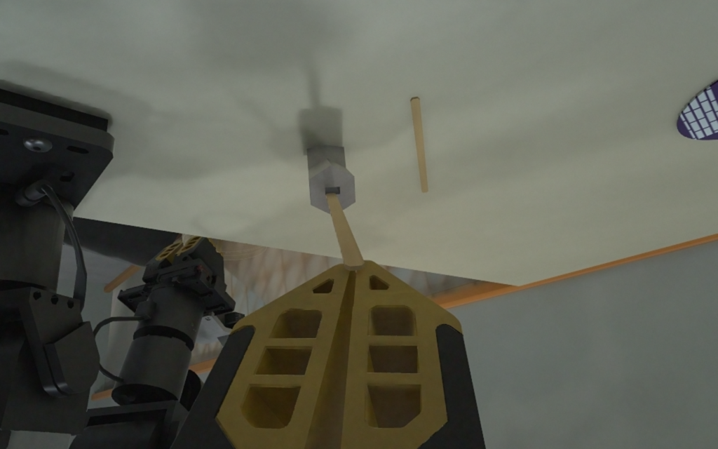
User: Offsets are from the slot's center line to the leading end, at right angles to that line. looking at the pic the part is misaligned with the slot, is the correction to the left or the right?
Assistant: to the right
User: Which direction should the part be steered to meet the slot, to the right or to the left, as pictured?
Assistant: It should be steered to the right.
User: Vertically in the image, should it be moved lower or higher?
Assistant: Higher
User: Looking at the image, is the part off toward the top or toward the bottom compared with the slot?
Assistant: It's off toward the bottom of the image.
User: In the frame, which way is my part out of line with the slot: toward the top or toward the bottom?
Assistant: bottom
